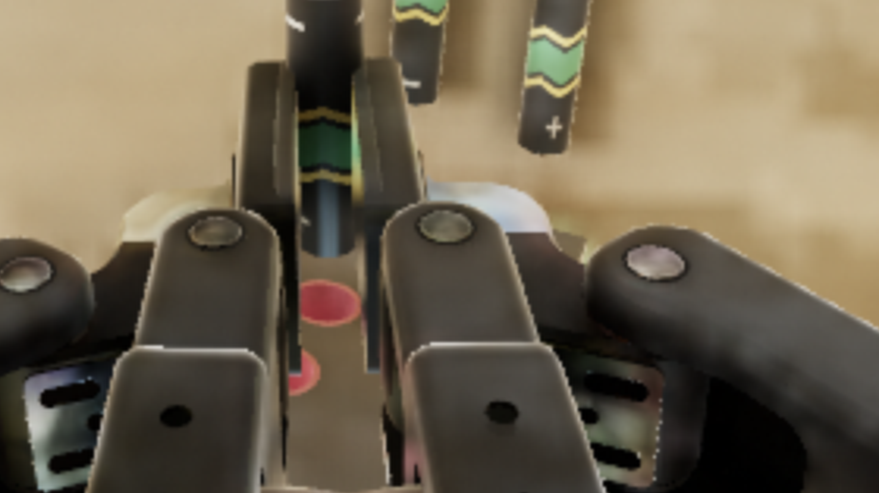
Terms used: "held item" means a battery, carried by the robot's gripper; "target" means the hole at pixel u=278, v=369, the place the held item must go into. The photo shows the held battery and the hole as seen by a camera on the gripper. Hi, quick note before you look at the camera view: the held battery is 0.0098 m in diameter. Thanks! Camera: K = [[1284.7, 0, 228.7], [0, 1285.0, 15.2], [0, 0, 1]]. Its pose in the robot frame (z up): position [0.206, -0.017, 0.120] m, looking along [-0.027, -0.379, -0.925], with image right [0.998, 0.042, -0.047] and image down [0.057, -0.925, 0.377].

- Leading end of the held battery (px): (327, 243)
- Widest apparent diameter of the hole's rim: 70 px
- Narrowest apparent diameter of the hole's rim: 44 px
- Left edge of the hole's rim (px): (243, 365)
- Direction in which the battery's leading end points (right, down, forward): [0.05, 0.84, 0.54]
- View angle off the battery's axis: 47 degrees
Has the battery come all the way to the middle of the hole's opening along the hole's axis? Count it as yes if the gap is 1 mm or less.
No
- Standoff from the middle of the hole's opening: 26.0 mm
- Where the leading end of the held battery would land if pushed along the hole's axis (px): (315, 396)
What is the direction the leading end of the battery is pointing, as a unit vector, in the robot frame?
[0.09, -0.98, -0.18]
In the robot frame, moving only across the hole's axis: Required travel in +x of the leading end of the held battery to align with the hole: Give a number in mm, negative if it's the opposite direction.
-5.4
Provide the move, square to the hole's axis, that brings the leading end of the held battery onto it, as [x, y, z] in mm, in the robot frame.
[-5.4, 0.0, -5.7]
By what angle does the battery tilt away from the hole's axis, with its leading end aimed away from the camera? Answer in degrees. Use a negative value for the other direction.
11
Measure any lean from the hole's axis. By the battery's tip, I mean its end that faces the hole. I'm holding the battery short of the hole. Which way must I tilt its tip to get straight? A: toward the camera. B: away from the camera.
A
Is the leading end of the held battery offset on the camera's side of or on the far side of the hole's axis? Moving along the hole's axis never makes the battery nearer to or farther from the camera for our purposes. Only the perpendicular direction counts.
Camera's side
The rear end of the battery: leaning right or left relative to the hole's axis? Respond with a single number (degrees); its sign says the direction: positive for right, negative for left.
-4
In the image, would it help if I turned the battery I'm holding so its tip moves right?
No
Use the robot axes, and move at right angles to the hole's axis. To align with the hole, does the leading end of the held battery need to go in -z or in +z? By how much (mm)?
-z, 5.7 mm
